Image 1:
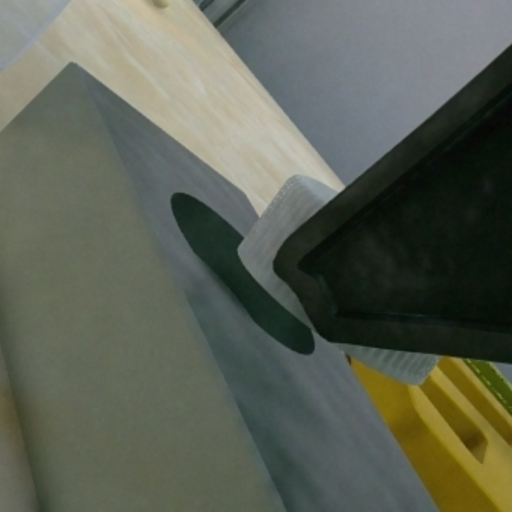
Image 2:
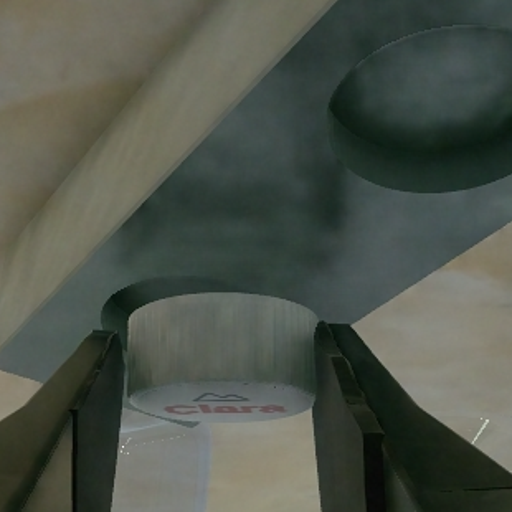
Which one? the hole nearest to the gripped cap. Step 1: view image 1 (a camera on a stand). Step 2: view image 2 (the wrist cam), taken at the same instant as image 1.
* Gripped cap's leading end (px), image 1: (330, 311)
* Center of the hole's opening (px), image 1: (244, 270)
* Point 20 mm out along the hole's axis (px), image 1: (344, 182)
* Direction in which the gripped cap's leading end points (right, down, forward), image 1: [-0.55, 0.82, 0.17]
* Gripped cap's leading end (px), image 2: (223, 324)
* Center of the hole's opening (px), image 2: (187, 324)
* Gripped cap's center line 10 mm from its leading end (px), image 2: (223, 385)
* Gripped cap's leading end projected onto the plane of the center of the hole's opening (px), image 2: (224, 285)
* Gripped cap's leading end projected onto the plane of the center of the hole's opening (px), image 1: (289, 345)
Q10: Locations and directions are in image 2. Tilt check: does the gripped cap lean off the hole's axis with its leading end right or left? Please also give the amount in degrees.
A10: 2° left
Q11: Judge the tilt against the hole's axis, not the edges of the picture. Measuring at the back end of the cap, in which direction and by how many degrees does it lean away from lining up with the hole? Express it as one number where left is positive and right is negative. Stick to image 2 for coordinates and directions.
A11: -2°
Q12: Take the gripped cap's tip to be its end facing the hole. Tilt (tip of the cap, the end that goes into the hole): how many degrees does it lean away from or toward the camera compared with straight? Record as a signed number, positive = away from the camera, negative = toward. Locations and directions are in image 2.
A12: -13°
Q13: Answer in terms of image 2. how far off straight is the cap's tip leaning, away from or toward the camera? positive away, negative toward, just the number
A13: -13°
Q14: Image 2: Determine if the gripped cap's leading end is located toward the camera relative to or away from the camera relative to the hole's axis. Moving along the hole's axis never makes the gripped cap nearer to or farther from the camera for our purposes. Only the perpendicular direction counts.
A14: Toward
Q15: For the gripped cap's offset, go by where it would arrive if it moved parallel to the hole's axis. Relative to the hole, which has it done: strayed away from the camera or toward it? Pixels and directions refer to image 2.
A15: toward
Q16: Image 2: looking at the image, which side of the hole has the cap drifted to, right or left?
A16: right
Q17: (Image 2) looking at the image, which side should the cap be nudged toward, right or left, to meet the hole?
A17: left
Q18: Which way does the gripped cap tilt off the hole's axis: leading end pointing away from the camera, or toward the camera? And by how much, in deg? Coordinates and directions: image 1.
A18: 0°
